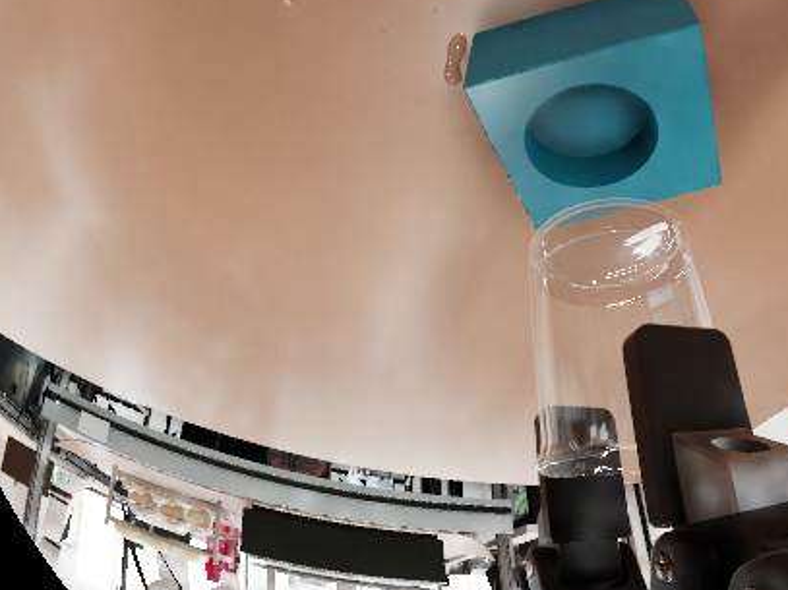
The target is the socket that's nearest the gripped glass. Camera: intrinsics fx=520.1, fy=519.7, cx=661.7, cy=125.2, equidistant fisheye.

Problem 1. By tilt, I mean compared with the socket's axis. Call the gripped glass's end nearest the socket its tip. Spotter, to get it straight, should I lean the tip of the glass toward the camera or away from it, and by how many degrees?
Away from the camera, 6.1°
